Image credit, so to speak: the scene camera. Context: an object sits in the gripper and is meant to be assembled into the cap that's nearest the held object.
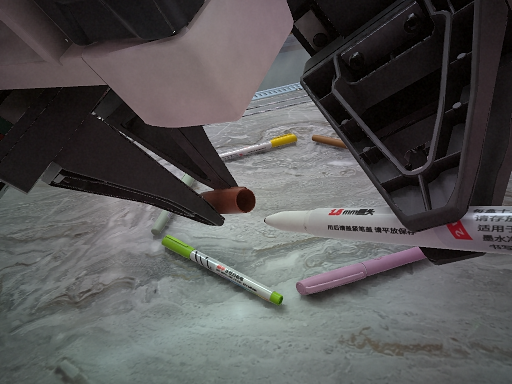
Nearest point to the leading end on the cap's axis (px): [255, 200]
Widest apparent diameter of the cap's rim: 22 px
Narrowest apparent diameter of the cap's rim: 18 px
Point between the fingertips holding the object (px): [443, 236]
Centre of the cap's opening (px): [245, 200]
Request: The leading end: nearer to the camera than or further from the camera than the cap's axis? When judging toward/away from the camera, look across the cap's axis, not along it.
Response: Further
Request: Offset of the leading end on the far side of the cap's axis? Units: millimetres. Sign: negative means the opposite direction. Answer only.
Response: +5
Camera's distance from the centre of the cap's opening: 14.9 cm
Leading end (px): [264, 220]
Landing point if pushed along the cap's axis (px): [255, 220]
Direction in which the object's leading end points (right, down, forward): [-0.57, 0.05, 0.82]
